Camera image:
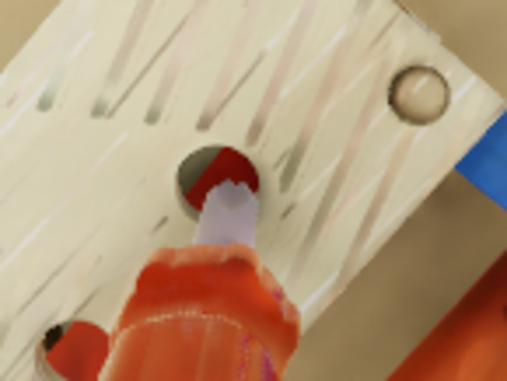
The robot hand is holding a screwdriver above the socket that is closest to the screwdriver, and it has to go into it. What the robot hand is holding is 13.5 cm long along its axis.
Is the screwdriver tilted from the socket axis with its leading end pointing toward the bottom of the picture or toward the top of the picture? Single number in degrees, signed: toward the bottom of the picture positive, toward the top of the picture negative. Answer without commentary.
-8
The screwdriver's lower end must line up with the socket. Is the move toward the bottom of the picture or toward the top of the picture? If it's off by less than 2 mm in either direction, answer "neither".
neither
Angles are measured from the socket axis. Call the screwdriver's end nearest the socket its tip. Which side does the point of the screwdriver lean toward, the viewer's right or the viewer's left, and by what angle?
The viewer's right, 2°
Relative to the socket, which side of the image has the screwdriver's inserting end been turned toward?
Right
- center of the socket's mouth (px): (216, 186)
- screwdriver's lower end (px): (234, 191)
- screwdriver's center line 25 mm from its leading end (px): (224, 242)
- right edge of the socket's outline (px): (259, 186)
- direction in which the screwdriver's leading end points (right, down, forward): [0.04, -0.32, 0.94]
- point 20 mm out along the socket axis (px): (212, 209)
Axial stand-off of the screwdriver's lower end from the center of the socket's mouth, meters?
Can't tell exactly when looking along the axis: about 0.0000 to 0.0230 m. A side view would settle it.
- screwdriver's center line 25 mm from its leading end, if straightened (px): (230, 222)
